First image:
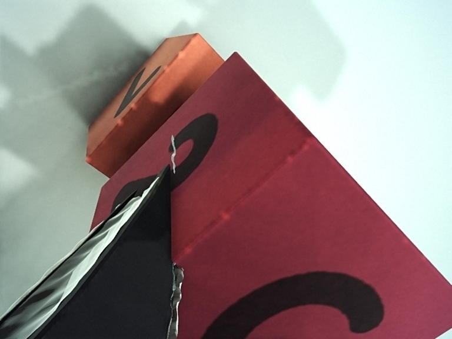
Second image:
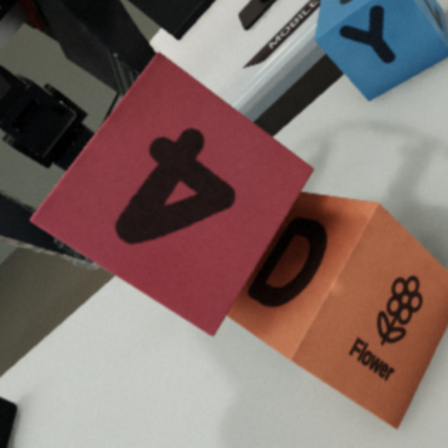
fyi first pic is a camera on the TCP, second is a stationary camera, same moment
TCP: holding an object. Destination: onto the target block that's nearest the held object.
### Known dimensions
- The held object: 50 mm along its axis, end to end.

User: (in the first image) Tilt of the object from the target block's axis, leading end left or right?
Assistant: Right
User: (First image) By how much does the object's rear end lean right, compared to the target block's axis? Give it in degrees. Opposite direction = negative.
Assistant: -10
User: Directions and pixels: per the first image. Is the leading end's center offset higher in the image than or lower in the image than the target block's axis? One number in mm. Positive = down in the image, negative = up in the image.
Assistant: 4.5
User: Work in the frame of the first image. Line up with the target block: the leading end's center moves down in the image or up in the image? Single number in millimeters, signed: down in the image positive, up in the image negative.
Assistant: -4.5
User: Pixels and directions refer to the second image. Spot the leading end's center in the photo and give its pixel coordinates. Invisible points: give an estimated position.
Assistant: (238, 244)
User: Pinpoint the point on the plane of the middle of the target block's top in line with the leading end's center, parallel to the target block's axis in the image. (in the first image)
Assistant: (213, 162)
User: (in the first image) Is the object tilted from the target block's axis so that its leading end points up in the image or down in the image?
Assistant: Up
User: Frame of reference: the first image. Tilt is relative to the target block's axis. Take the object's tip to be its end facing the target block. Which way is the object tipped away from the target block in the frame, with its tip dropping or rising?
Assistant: rising
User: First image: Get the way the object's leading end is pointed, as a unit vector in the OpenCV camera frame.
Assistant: [-0.16, -0.48, 0.86]
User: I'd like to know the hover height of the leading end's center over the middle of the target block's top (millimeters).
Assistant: 16.8 mm
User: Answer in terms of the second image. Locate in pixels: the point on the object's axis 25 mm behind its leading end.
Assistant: (170, 198)
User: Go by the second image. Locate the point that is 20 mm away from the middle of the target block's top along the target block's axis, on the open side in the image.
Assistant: (242, 224)
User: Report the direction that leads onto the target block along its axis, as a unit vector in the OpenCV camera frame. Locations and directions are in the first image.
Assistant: [-0.33, -0.30, 0.90]
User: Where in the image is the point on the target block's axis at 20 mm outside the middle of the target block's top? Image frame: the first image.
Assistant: (223, 169)
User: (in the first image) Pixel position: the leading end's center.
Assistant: (231, 179)
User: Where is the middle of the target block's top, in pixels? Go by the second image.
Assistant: (285, 258)
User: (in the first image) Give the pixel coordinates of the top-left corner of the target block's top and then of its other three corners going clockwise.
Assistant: (198, 30), (301, 141), (207, 248), (83, 161)
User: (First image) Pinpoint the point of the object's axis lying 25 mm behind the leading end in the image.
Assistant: (250, 236)
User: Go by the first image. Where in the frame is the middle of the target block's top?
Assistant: (203, 150)
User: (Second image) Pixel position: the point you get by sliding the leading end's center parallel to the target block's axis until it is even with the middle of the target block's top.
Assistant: (274, 272)
